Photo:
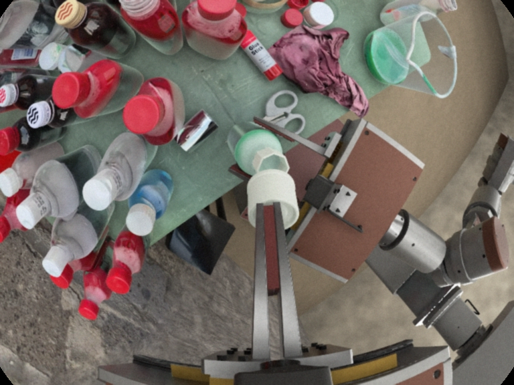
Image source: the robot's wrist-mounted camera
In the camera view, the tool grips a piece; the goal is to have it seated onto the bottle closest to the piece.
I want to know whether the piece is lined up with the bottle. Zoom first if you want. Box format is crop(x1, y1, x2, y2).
crop(230, 130, 330, 230)
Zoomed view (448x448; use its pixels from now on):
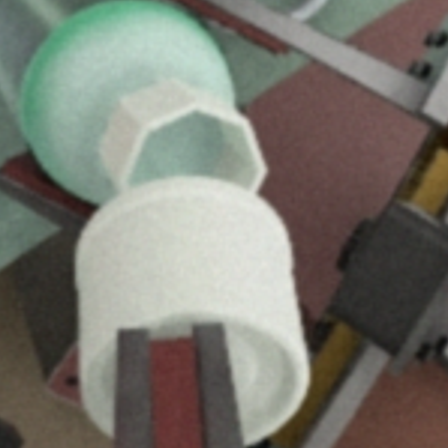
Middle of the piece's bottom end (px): (182, 255)
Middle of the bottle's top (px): (194, 175)
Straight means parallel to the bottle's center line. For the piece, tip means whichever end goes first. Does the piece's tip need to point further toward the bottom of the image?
Yes
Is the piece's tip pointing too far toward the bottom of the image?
No
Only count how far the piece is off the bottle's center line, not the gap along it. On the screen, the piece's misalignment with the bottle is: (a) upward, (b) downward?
(b) downward
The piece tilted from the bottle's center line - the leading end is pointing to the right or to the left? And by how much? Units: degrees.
12° right
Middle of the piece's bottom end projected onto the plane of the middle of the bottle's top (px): (143, 202)
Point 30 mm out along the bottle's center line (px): (258, 245)
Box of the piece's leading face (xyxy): [75, 170, 287, 329]
